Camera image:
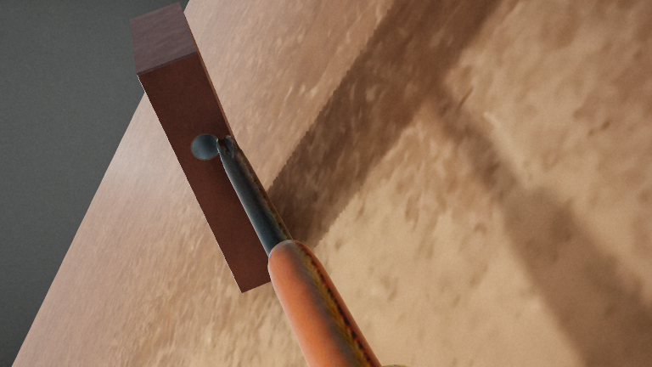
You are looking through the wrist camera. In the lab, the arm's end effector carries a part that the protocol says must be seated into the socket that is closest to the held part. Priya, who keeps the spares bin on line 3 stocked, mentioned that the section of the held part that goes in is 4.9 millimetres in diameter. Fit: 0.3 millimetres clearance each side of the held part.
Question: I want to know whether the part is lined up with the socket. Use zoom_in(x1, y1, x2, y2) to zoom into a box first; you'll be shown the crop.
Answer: zoom_in(140, 70, 320, 250)
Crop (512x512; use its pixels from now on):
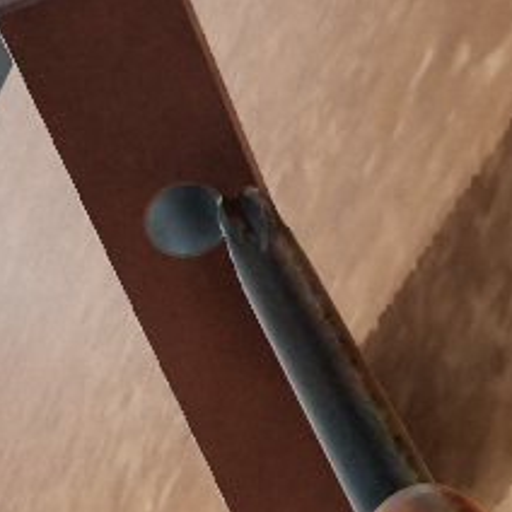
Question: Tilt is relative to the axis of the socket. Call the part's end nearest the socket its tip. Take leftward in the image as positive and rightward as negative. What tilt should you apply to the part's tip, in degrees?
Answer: -5.1°
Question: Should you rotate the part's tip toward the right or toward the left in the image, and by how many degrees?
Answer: Toward the right, 5.1°
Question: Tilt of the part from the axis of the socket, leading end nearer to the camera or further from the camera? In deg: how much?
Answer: Nearer, 4.6 deg
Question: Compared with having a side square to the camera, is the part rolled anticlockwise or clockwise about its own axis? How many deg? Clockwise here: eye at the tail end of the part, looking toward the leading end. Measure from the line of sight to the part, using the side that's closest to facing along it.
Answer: Clockwise, 4.4 deg
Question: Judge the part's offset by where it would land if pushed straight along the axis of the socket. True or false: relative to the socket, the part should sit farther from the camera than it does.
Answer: True
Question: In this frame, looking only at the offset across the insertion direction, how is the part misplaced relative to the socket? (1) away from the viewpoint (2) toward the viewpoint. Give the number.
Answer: 2
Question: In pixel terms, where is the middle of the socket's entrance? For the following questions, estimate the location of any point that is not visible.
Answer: (186, 219)
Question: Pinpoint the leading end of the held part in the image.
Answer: (238, 203)
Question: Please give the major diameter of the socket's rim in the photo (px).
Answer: 77 px
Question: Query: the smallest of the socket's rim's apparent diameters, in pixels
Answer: 67 px
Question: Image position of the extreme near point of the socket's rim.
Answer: (176, 186)
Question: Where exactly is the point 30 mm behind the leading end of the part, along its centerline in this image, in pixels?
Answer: (372, 454)
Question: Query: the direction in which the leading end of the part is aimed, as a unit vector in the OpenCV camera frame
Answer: [-0.38, -0.54, 0.75]
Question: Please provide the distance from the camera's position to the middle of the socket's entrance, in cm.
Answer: 13.8 cm
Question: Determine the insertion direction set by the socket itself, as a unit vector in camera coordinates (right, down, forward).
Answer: [-0.28, -0.50, 0.82]
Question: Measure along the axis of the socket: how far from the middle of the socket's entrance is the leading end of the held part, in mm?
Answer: 2.1 mm
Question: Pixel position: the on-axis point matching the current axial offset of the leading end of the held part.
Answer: (190, 232)
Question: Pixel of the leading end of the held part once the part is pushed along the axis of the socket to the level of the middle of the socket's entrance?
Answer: (234, 190)
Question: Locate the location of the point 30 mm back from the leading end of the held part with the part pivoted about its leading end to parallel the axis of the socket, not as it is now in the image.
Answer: (319, 439)
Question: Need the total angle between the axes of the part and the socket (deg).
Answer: 6.9 deg
